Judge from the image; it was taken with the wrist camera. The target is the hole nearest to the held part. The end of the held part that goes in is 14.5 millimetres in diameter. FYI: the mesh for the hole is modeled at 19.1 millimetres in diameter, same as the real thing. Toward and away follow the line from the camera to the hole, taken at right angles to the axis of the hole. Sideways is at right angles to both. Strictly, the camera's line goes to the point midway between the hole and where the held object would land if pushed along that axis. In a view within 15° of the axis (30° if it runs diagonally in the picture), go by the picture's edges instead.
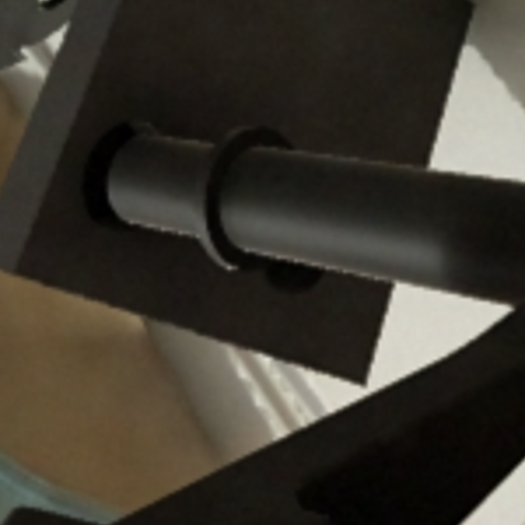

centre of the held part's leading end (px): (141, 178)
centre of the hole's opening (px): (128, 176)
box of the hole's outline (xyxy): [82, 121, 171, 232]
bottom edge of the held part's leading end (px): (129, 222)
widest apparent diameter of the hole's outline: 115 px
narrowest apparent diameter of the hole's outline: 86 px
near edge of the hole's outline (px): (86, 162)
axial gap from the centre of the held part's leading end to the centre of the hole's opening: 6 mm
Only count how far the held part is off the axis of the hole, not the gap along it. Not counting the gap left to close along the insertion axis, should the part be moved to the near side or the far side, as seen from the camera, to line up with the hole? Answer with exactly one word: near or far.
far
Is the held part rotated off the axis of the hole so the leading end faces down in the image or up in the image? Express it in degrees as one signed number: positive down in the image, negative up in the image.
5
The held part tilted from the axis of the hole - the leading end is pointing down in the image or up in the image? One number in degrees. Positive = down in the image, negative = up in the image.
5
